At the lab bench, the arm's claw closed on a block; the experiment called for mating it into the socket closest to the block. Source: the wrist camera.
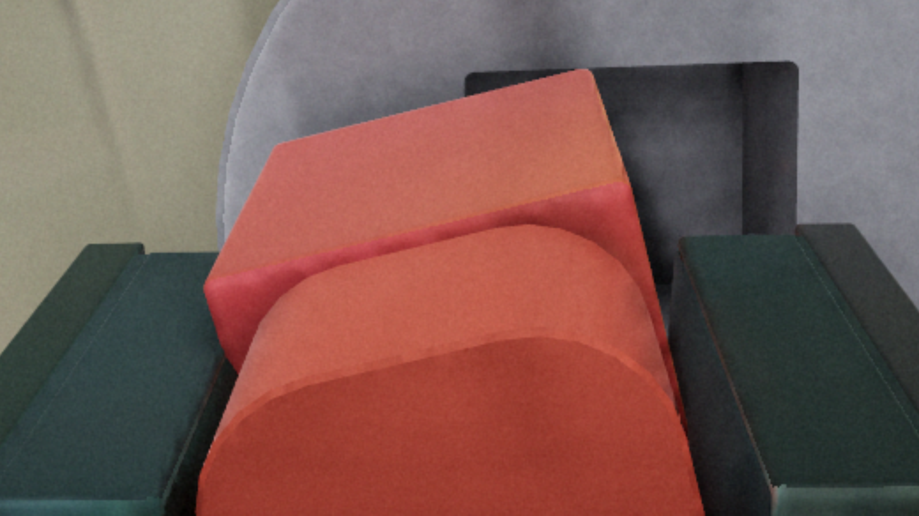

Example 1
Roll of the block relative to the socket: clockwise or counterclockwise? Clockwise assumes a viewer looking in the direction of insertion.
counterclockwise
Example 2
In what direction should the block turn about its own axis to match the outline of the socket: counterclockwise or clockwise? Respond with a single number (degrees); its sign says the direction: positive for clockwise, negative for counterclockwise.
12
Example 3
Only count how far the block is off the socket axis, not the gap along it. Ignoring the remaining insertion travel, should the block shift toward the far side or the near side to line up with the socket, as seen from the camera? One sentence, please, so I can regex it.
It should shift toward the far side.
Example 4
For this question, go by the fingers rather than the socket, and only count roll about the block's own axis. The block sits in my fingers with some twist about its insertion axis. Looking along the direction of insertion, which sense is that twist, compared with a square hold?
Counterclockwise
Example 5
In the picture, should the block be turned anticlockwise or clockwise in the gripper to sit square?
clockwise
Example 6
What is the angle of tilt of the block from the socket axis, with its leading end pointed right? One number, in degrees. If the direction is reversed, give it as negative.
1
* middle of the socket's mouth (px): (632,230)
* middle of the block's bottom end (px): (470,261)
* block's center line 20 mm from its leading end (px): (469,339)
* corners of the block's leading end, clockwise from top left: (269,144), (590,65), (664,374), (358,445)
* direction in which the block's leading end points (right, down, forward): [0.01, -0.24, 0.97]
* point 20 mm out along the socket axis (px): (656,296)
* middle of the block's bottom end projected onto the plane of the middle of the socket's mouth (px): (470,227)
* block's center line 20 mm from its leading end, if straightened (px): (471,338)
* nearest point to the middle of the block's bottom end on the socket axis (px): (645,264)
